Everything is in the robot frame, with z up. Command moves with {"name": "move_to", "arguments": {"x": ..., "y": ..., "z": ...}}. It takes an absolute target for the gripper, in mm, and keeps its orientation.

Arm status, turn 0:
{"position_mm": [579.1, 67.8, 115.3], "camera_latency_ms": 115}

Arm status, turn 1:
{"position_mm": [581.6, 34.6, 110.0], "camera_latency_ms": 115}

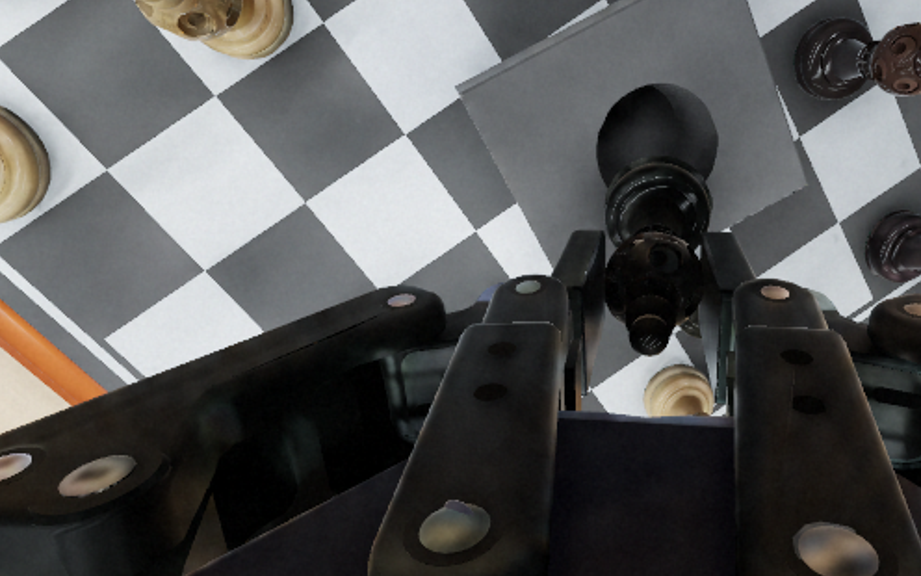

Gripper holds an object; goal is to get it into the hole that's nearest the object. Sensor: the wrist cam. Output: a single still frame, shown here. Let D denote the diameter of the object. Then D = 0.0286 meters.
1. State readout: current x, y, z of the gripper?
[581.6, 34.6, 110.0]
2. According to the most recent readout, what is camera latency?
115 ms
